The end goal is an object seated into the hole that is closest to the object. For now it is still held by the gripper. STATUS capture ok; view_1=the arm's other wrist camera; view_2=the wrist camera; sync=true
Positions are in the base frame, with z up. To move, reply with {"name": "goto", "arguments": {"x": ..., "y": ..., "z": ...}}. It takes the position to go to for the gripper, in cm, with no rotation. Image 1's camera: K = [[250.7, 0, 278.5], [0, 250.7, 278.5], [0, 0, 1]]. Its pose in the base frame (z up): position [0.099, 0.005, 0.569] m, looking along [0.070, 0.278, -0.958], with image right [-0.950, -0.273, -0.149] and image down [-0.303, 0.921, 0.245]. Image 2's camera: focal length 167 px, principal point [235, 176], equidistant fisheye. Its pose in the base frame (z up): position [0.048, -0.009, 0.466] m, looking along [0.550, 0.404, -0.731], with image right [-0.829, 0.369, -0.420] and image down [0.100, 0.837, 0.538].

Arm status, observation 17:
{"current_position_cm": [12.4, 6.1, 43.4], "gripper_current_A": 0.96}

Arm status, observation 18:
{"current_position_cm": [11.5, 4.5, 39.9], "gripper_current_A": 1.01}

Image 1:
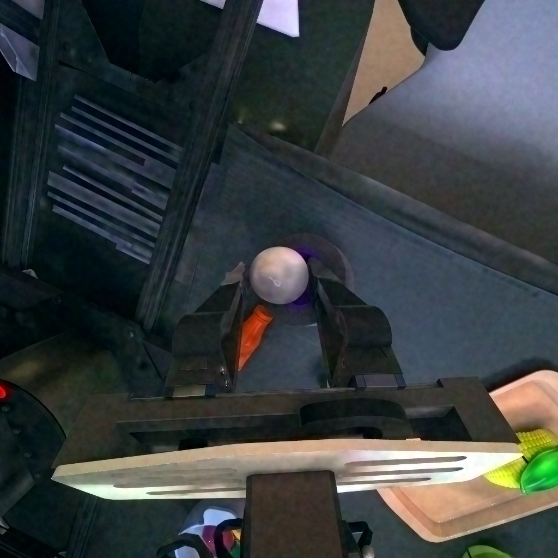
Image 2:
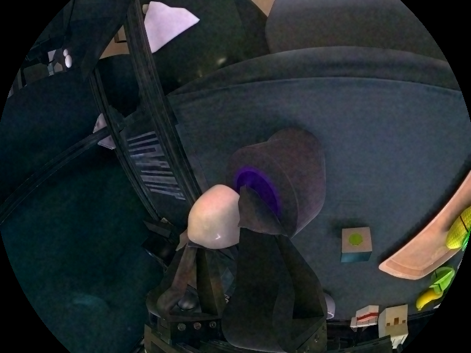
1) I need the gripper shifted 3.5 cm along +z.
{"name": "goto", "arguments": {"x": 11.5, "y": 4.5, "z": 43.4}}

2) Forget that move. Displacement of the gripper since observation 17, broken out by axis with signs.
[-0.9, -1.6, -3.5]

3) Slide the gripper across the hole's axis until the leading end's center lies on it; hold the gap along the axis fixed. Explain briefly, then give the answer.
Now at [11.5, 4.5, 39.9]
Move by [-0.4, -0.2, 0.1]
x: 11.5 - 0.4 = 11.1
y: 4.5 - 0.2 = 4.3
z: 39.9 + 0.1 = 40.0
Answer: {"name": "goto", "arguments": {"x": 11.1, "y": 4.3, "z": 40.0}}
